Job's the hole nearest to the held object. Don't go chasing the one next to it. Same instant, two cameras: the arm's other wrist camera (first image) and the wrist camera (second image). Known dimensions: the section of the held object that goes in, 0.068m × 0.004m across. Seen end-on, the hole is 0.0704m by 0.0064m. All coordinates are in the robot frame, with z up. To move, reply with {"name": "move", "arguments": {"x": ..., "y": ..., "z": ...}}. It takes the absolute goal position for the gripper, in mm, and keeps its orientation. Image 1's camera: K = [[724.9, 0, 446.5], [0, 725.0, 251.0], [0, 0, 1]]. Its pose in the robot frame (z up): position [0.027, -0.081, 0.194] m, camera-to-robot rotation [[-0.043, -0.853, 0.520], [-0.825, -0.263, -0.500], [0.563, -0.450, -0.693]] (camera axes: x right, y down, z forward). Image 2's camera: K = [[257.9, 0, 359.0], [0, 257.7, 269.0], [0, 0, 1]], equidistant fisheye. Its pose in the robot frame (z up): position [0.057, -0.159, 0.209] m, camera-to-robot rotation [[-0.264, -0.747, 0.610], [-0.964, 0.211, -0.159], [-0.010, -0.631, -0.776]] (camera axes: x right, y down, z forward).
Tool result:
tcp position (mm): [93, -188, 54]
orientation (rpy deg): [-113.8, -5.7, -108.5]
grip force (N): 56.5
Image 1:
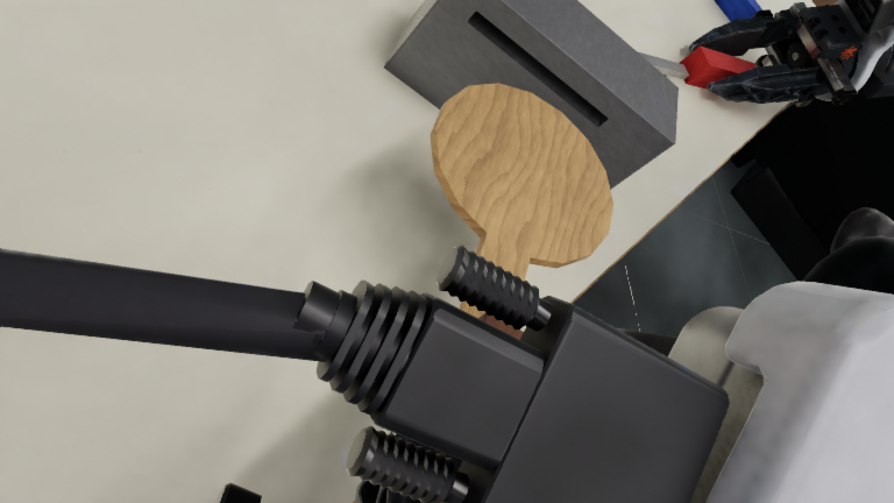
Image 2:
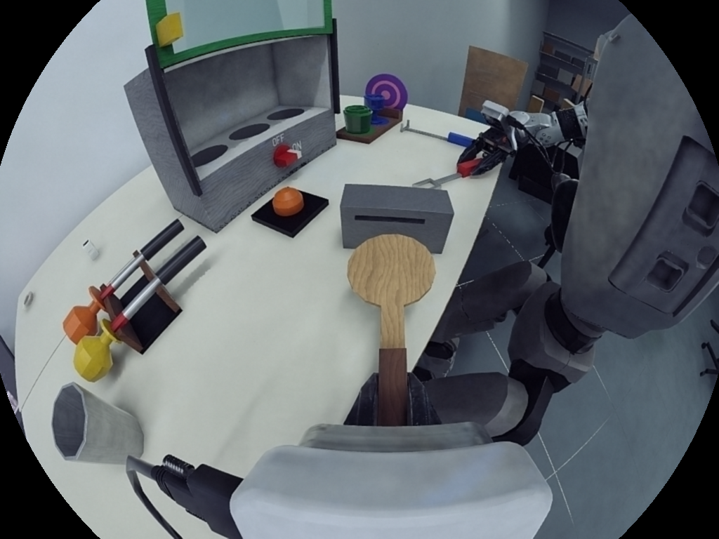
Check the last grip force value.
56.5 N
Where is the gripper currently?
[93, -188, 54]
